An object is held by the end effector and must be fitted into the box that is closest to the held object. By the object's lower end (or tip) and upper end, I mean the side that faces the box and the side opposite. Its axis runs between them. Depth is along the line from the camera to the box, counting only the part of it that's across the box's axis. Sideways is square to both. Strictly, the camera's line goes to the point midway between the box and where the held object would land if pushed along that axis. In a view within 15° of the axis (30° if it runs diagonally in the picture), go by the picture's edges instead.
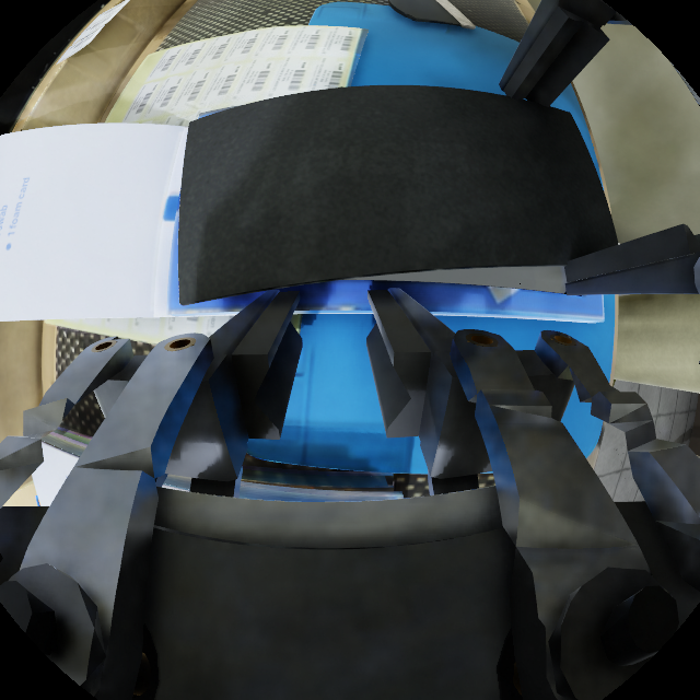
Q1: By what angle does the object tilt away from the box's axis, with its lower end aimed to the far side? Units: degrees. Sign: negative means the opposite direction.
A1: 1

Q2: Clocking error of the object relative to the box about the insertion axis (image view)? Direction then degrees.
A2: CCW 7 deg

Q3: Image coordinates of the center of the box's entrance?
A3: (417, 188)

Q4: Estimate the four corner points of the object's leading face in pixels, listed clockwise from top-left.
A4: (190, 124), (568, 114), (620, 267), (182, 306)

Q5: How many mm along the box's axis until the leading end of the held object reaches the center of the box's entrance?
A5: 22 mm

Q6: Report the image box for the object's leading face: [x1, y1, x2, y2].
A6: [182, 114, 620, 306]

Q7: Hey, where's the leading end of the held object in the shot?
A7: (421, 162)

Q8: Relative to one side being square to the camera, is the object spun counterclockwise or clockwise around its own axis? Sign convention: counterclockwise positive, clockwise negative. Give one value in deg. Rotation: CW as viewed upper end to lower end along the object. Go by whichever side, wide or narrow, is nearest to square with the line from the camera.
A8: 28

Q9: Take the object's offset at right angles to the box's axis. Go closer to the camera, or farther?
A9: Farther.

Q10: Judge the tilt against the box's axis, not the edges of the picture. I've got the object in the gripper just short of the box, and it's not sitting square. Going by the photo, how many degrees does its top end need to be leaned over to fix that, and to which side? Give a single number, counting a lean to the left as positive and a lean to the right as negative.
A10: -2°

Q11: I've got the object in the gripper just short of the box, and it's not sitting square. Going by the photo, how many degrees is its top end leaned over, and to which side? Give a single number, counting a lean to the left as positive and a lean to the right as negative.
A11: 2°

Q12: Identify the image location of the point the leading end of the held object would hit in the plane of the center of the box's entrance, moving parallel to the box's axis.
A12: (408, 190)

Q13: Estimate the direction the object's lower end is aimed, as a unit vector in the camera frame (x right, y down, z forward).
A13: [0.01, -0.04, 1.00]

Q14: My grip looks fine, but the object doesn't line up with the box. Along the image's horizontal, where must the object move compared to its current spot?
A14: To the right of it.

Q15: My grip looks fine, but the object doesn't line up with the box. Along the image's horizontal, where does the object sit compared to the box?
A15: To the left of it.
